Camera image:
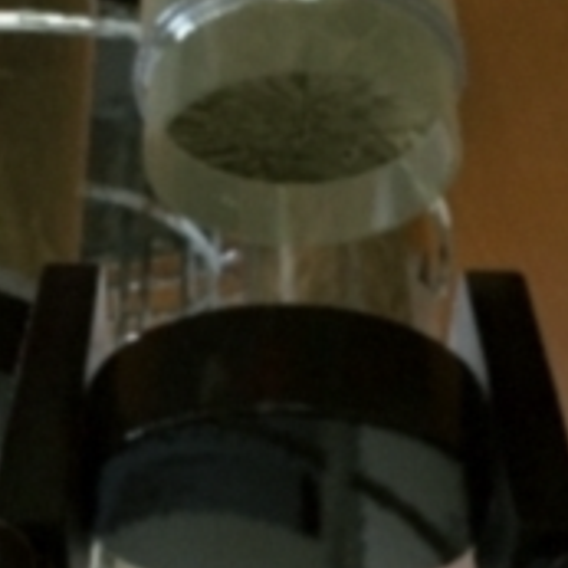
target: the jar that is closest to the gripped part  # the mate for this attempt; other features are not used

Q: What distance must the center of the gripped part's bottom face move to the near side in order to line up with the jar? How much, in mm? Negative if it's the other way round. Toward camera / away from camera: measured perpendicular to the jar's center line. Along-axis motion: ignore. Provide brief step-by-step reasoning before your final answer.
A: Leading end at (283, 415), jar at (301, 166)
Gap along the axis ≈ 32.5 mm
Pushed straight on, it lands at (278, 177)
Its miss has a component of 11.1 px to the far side
Scale that way ≈ 4.4 px/mm
Offset = 11.1 / 4.4 = 2.5 mm
=> 2.5
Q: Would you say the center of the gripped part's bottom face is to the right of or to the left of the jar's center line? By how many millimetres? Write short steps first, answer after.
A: Leading end at (283, 415), jar at (301, 166)
Gap along the axis ≈ 32.5 mm
Pushed straight on, it lands at (278, 177)
Its miss has a component of 24.0 px left
Scale that way ≈ 7.81 px/mm
Offset = 24.0 / 7.81 = 3.1 mm
=> Left, 3.1 mm
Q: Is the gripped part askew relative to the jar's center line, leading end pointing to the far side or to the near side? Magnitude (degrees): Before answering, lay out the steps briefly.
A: If it were straight, the gripped part would be seen about 67° from end-on
It's seen about 60° from end-on
Its tail end leans 67 - 60 = 7° to the near side, so its leading end points to the far side
=> Far side, 7°
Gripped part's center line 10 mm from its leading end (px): (283, 498)
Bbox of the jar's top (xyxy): [142, 64, 463, 247]
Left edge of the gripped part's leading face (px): (86, 416)
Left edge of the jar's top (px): (143, 170)
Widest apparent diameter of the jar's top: 321 px
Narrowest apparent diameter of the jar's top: 182 px
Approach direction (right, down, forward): [0.01, -0.82, 0.58]
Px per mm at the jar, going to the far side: 4.5
